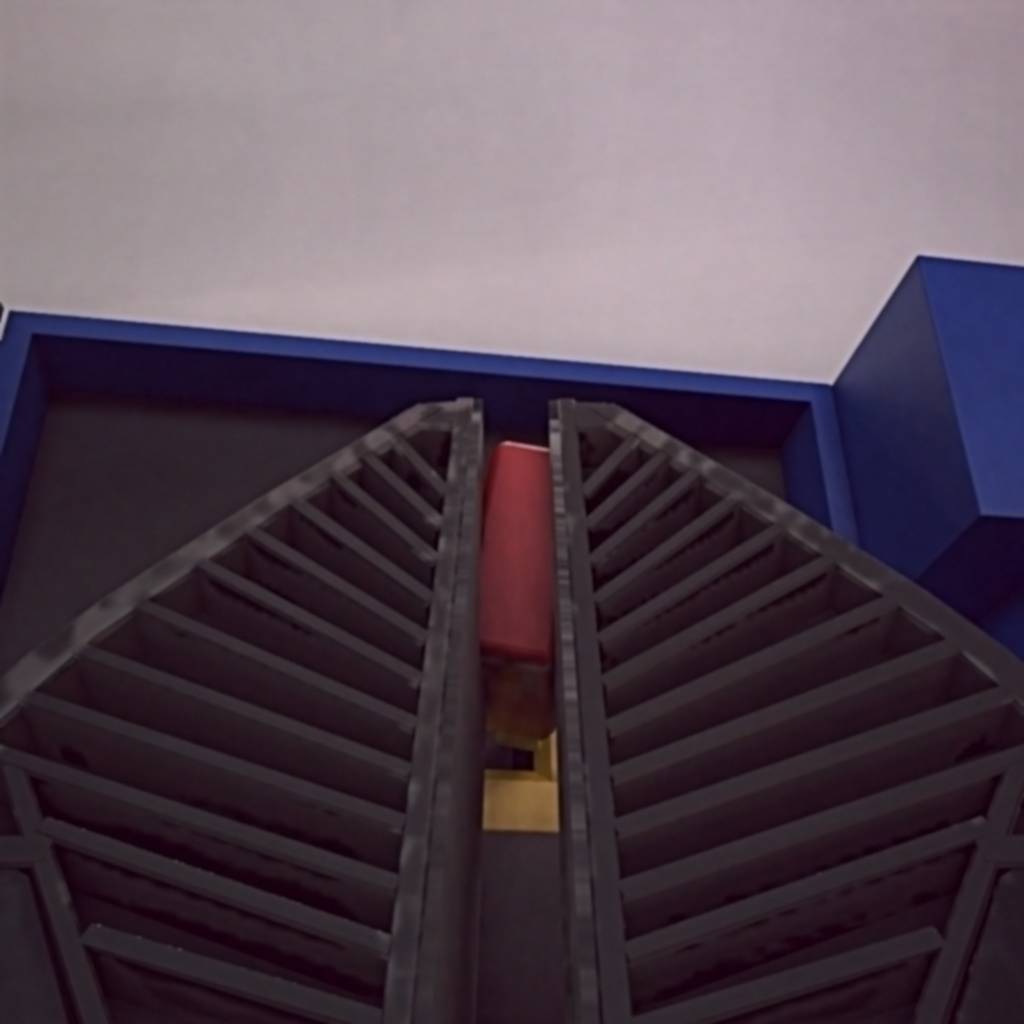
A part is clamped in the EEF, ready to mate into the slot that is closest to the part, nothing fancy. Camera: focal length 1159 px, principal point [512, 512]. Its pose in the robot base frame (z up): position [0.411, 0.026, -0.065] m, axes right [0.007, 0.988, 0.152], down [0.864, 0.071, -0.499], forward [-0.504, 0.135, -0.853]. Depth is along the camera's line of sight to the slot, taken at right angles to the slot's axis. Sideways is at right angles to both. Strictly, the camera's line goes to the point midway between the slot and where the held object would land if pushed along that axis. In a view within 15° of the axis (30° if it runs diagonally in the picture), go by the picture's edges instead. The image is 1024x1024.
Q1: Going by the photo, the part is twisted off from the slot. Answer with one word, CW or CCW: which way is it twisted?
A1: CW

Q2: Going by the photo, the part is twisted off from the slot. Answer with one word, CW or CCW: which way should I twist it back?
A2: CCW

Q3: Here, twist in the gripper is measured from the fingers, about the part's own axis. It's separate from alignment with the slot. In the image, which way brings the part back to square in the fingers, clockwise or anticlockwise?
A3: anticlockwise

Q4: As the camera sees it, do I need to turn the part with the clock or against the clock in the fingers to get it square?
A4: against

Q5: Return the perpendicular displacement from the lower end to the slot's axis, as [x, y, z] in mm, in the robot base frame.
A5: [0.4, -1.7, 0.0]

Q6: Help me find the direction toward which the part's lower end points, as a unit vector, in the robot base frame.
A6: [-0.13, 0.17, -0.98]

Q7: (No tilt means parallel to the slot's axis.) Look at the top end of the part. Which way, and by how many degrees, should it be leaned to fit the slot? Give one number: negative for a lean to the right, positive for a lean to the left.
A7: -6°

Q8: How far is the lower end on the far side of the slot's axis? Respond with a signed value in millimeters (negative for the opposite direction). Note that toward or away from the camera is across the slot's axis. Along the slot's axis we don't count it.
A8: 1.0

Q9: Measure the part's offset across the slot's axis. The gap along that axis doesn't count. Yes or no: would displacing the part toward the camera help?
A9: Yes

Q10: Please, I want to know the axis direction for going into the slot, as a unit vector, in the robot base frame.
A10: [0.00, 0.00, -1.00]

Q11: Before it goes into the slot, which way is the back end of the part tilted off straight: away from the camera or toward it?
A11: The back end is tilted 11° toward the camera.

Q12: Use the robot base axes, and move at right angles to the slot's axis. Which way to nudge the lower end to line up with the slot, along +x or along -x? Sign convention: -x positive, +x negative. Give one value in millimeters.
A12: -0.4

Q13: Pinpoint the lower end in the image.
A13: [528, 693]

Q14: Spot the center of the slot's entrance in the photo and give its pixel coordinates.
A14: [508, 705]

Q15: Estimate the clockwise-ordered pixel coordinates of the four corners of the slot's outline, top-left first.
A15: [471, 638], [543, 642], [546, 776], [470, 773]

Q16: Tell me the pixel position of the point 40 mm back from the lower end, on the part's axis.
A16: [524, 555]

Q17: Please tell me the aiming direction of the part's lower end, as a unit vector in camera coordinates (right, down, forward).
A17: [0.02, 0.39, 0.92]

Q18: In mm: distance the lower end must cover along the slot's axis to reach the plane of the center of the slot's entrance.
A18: 2.7 mm

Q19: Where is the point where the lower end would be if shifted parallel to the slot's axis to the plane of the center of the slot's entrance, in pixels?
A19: [524, 703]
